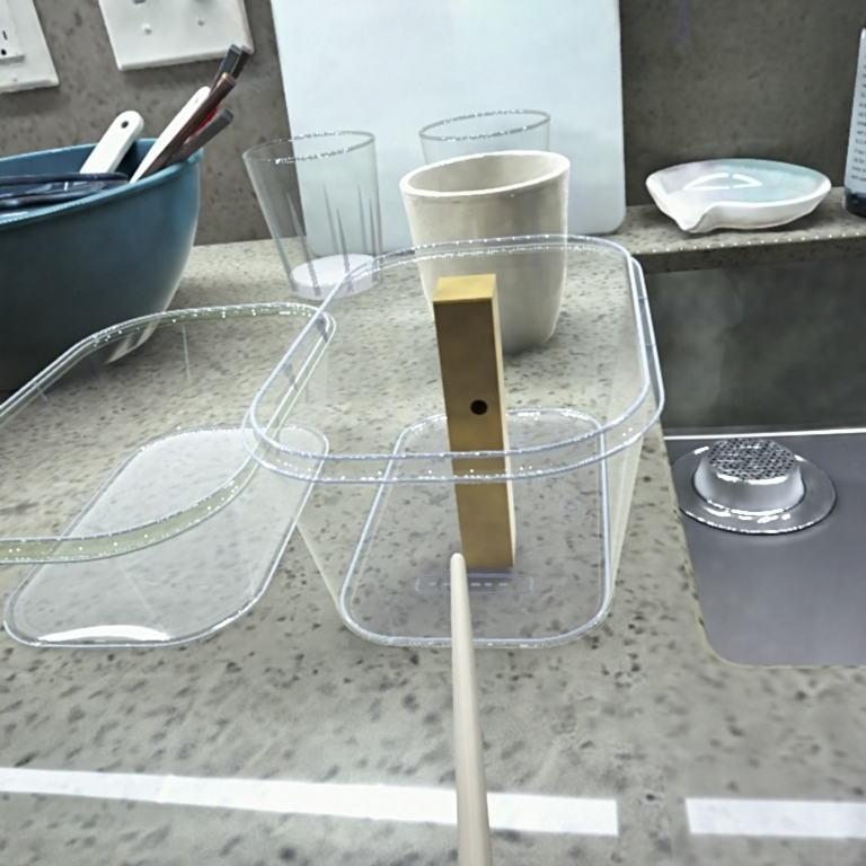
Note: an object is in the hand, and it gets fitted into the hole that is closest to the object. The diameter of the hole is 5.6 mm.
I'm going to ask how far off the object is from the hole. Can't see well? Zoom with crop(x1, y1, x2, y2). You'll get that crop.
crop(300, 370, 620, 690)
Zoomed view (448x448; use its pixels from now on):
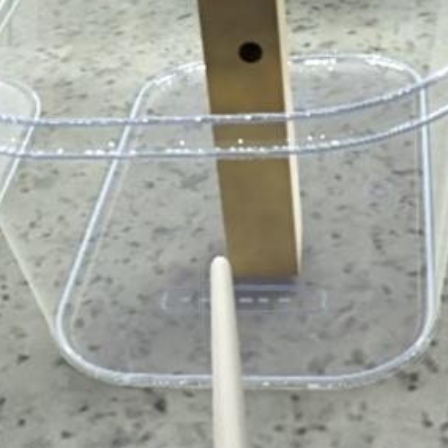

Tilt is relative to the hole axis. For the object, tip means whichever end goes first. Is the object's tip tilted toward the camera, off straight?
Yes.

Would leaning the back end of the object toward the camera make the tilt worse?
No

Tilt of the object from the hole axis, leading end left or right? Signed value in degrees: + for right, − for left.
-7.9

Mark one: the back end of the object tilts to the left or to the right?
right

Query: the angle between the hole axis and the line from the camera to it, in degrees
28.4 degrees

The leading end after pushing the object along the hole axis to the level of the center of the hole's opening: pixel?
x=250, y=49

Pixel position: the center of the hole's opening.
x=250, y=52

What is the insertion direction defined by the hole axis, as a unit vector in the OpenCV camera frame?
[0.11, -0.50, 0.86]

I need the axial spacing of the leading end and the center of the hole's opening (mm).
77.7 mm

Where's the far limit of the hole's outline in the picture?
x=248, y=63

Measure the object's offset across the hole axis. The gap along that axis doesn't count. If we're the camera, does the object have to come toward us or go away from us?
away from us

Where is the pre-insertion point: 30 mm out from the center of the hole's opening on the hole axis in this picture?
x=240, y=120

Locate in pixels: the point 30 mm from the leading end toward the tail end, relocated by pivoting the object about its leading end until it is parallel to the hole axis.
x=202, y=385

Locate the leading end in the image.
x=220, y=260
